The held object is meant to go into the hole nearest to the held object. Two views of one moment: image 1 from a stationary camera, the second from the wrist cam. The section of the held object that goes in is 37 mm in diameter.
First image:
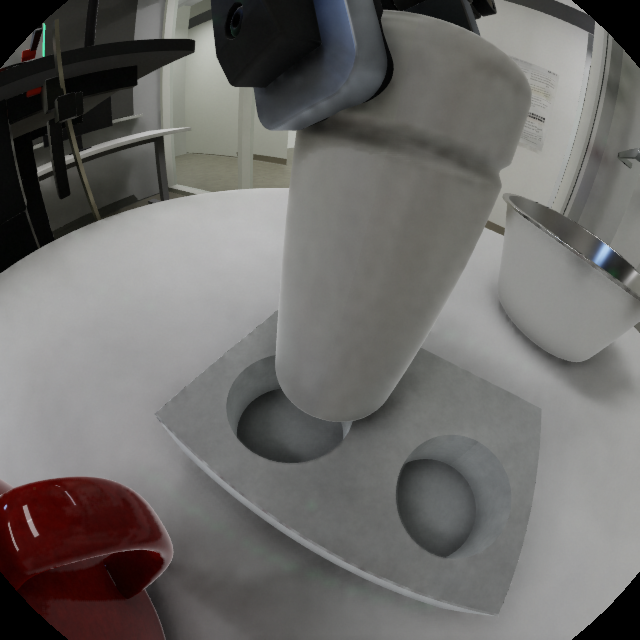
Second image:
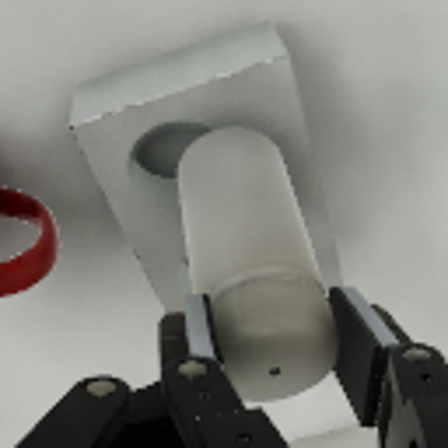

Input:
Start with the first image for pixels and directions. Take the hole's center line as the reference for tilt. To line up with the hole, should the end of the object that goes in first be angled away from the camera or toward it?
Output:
toward
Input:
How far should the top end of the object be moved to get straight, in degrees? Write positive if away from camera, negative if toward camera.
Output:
+2°
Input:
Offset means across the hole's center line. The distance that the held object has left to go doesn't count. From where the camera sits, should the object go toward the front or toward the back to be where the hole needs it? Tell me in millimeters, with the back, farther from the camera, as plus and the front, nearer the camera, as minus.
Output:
-12 mm
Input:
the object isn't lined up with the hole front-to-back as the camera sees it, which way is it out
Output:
back, away from the camera
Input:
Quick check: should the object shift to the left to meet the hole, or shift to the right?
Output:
It should shift to the left.
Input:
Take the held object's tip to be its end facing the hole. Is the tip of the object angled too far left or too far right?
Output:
Too far left
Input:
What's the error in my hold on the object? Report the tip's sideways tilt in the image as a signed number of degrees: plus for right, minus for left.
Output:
-4°
